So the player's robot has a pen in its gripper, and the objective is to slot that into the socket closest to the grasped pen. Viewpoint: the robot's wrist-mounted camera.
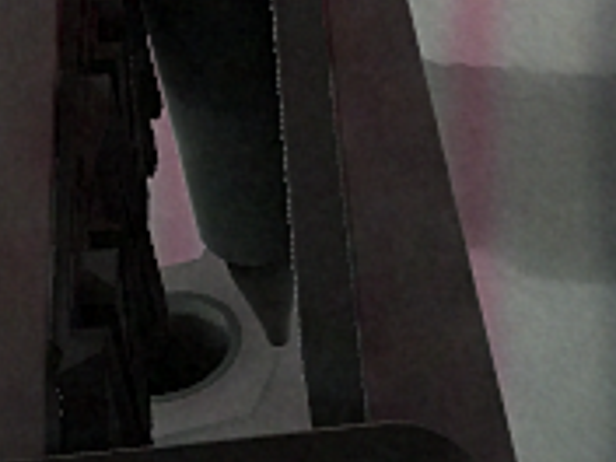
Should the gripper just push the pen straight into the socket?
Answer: Not yet. Tilt the pen's back end 16° farther from the camera, pivoting on its leading end. Move the pen 9.3 mm left and 2.8 mm farther from the camera. Then guide it straight in.
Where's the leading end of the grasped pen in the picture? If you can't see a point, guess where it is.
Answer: [278, 335]
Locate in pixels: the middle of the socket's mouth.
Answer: [165, 346]
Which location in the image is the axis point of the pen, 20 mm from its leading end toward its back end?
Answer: [249, 183]
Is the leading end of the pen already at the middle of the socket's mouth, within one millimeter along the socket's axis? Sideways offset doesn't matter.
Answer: Yes
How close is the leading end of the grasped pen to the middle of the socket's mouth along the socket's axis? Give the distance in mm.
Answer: 0.7 mm
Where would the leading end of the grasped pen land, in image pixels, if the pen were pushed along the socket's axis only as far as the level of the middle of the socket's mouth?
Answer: [280, 342]
